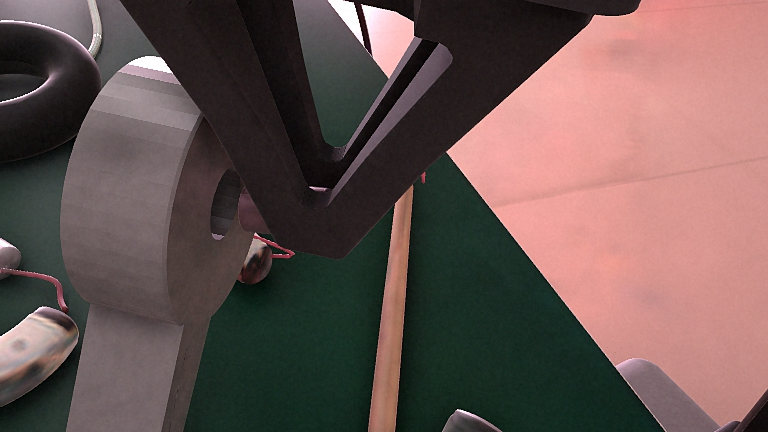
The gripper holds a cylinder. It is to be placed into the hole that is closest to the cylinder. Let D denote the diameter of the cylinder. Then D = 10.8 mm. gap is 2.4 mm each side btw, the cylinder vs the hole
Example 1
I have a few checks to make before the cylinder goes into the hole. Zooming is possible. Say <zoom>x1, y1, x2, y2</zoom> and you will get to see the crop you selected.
<zoom>160, 130, 290, 260</zoom>
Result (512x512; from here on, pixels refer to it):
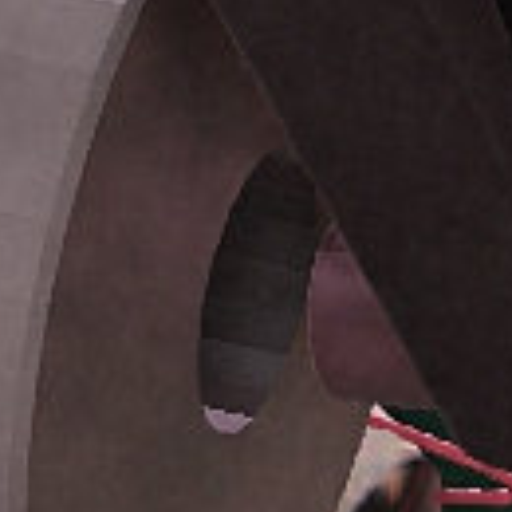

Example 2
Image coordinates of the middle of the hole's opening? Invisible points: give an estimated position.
x=260, y=288

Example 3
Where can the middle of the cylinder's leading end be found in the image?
x=343, y=300

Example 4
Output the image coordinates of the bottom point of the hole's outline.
x=225, y=434

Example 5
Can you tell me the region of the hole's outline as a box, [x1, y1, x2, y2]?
[198, 143, 316, 433]

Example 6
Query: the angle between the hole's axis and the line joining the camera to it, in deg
71

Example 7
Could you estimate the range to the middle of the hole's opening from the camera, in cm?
14.4 cm

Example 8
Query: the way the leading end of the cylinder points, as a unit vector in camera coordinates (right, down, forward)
[-0.98, -0.09, 0.17]

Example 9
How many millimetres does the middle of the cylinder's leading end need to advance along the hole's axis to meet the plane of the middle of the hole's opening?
3.3 mm

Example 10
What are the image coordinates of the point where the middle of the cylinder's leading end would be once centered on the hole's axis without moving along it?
x=319, y=302

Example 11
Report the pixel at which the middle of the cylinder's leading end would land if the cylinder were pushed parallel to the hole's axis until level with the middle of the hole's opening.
x=286, y=287

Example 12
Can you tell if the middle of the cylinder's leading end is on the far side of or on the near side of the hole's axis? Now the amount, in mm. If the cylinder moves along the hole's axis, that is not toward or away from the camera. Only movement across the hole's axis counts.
4.0 mm to the far side

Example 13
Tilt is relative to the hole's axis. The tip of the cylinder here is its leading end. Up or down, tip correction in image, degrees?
Up 7°

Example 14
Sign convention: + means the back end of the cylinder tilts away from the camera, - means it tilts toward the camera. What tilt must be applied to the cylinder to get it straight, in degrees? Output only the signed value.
+4
